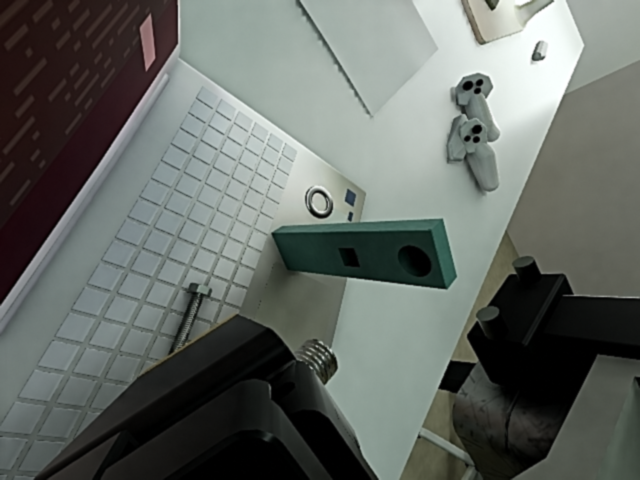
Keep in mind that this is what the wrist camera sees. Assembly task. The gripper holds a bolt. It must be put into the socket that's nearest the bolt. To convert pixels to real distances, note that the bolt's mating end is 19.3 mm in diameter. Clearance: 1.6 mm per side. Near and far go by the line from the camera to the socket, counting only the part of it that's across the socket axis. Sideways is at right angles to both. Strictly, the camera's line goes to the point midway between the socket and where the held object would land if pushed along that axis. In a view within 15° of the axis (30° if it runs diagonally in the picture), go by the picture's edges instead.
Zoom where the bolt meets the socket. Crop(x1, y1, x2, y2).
crop(280, 170, 500, 390)
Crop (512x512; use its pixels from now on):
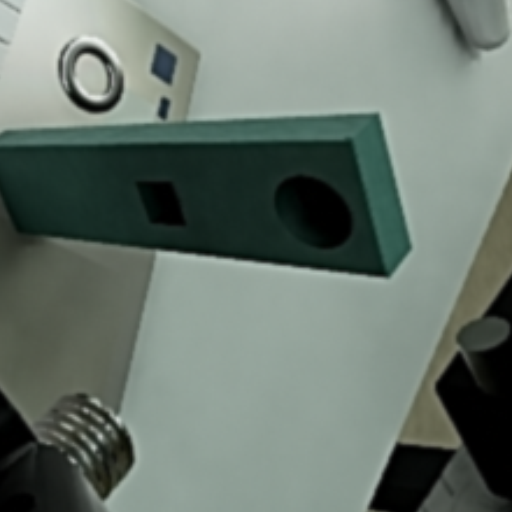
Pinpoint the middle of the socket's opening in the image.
[311, 212]
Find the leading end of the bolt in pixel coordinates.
[99, 429]
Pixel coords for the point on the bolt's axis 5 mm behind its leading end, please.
[84, 446]
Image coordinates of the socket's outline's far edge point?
[291, 234]
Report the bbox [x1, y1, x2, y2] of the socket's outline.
[274, 175, 352, 248]
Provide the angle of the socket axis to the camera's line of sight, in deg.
44
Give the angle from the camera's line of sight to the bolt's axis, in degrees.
60
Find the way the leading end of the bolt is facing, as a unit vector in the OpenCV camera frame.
[0.61, -0.41, 0.68]
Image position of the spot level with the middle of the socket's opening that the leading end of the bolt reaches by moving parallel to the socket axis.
[310, 211]
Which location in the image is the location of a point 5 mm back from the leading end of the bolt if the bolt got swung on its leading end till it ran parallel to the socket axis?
[82, 447]
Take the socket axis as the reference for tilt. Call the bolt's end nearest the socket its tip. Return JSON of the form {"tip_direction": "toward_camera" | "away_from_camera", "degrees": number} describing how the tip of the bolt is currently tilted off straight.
{"tip_direction": "away_from_camera", "degrees": 6}
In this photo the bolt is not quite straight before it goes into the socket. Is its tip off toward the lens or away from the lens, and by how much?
Away from the lens, 6°
